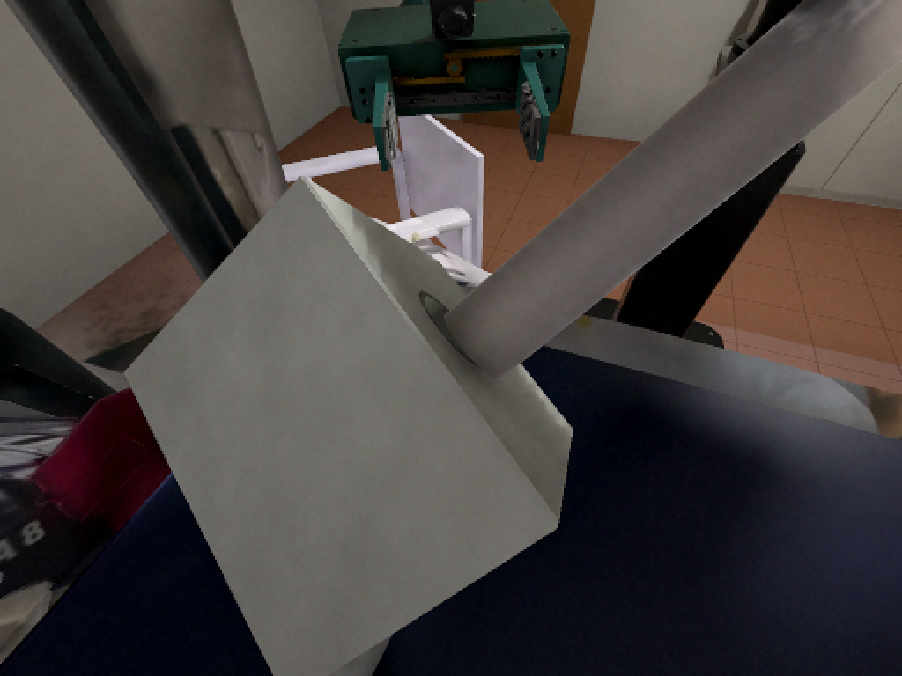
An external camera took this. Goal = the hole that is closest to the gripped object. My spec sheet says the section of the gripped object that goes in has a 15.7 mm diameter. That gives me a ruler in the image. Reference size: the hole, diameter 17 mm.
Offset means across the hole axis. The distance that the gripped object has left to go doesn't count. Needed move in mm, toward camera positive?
-3.8 mm
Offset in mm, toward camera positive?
3.8 mm
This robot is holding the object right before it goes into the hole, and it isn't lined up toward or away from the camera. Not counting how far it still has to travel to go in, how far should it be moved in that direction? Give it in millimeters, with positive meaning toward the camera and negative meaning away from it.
-3.8 mm
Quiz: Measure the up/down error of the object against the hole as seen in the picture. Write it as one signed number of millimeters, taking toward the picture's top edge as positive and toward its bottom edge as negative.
-5.0 mm
